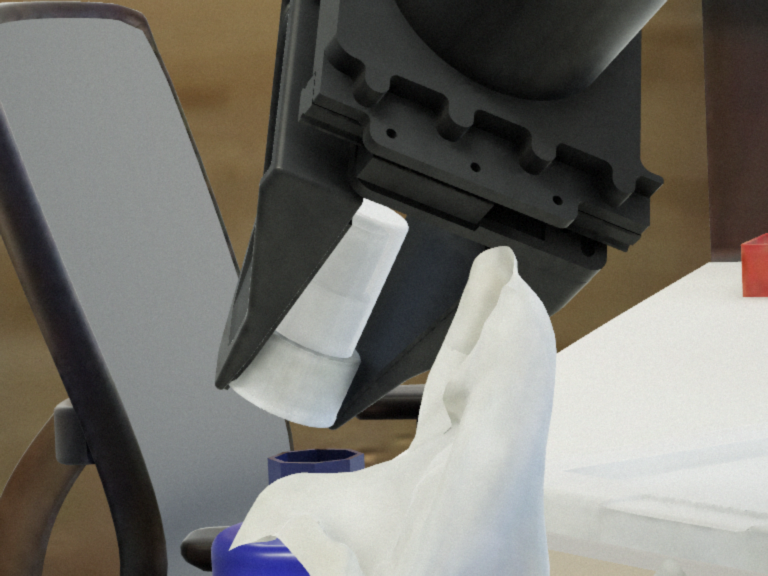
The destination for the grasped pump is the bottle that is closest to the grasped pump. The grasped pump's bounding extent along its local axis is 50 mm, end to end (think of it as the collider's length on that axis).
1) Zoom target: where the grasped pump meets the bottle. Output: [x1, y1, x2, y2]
[130, 120, 550, 540]
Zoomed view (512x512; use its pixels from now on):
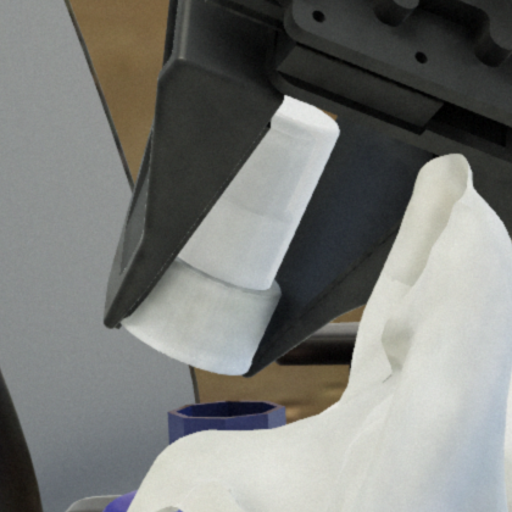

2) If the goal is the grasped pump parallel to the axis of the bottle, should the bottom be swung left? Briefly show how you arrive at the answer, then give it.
Bottom at (181, 340)
50 mm back along its center line: (288, 106)
If it were straight, that would be at (168, 78)
The difference has a component of 118.2 px right
At about 5.31 px/mm, that's 118.2 / 5.31 = 22.3 mm
Its tail end leans asin(22.3 / 50) = 26° that way, so its bottom points left
So: no

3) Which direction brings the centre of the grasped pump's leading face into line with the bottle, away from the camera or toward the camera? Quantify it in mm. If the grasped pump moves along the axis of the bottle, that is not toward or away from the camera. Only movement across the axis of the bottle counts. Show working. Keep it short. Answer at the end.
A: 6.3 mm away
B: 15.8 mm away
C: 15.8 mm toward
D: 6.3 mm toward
Bottom at (181, 340), bottle at (226, 409)
Gap along the axis ≈ 12.7 mm
Pushed straight on, it lands at (185, 406)
Its miss has a component of 5.1 px away from the camera
Scale that way ≈ 0.81 px/mm
Offset = 5.1 / 0.81 = 6.3 mm
So: D

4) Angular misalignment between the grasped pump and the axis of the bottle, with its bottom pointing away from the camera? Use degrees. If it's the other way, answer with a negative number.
+10

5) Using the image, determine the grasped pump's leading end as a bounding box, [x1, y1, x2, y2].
[114, 306, 248, 375]

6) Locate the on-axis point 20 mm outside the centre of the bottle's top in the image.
(221, 304)

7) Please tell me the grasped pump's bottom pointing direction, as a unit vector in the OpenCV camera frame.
[-0.41, 0.89, 0.22]
